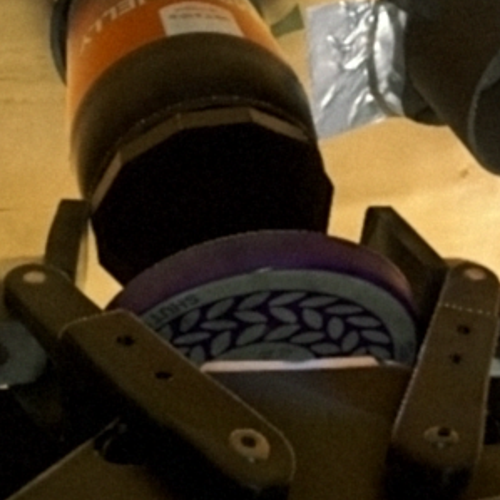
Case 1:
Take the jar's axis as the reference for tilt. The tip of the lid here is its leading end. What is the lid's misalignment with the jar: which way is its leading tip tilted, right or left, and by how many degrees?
Right, 4 degrees

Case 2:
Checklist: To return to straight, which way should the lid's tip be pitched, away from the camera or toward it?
The tip should be pitched 2° toward the camera.

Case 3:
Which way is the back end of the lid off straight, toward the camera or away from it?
Toward the camera, by 2°.

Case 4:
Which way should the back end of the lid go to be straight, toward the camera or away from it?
Away from the camera, by 2°.

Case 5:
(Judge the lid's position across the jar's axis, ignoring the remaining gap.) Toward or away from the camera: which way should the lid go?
Toward the camera

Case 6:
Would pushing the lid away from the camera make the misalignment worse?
Yes

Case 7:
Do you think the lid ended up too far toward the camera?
No
